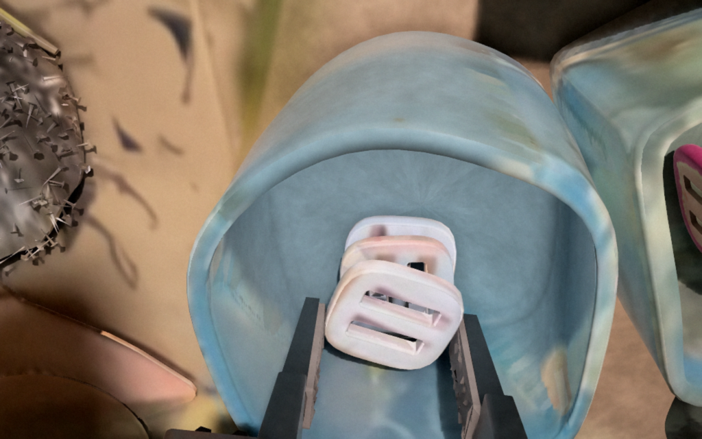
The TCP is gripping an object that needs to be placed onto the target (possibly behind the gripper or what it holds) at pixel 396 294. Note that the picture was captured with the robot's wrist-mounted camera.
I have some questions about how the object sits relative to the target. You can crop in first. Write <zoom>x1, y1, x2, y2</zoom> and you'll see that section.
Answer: <zoom>260, 170, 480, 390</zoom>
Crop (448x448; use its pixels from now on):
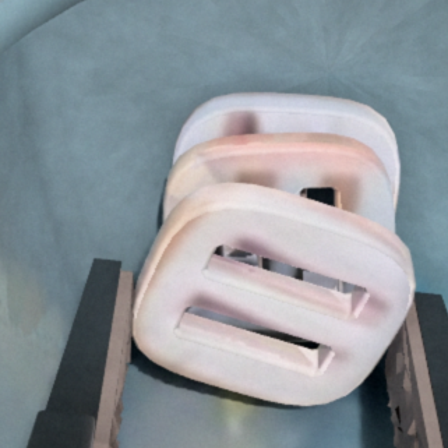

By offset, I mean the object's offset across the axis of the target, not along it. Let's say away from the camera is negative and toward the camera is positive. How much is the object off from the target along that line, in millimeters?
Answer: +3.1 mm

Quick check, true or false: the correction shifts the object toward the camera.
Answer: False

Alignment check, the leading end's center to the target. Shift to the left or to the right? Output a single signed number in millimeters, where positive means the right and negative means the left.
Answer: +1.4

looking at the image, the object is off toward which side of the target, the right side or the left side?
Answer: the left side

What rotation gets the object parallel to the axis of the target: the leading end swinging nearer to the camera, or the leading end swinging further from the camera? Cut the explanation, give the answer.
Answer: Further

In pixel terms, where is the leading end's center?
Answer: (269, 286)

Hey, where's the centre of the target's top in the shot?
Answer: (277, 253)

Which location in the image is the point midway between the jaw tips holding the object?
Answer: (261, 320)

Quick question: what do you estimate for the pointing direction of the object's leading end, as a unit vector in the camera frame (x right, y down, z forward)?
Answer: [0.06, -0.57, 0.82]

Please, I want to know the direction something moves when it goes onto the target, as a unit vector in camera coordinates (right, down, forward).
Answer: [0.06, -0.49, 0.87]

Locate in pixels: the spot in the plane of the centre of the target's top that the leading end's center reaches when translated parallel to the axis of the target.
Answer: (269, 238)

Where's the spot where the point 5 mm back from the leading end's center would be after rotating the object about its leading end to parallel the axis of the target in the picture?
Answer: (269, 306)
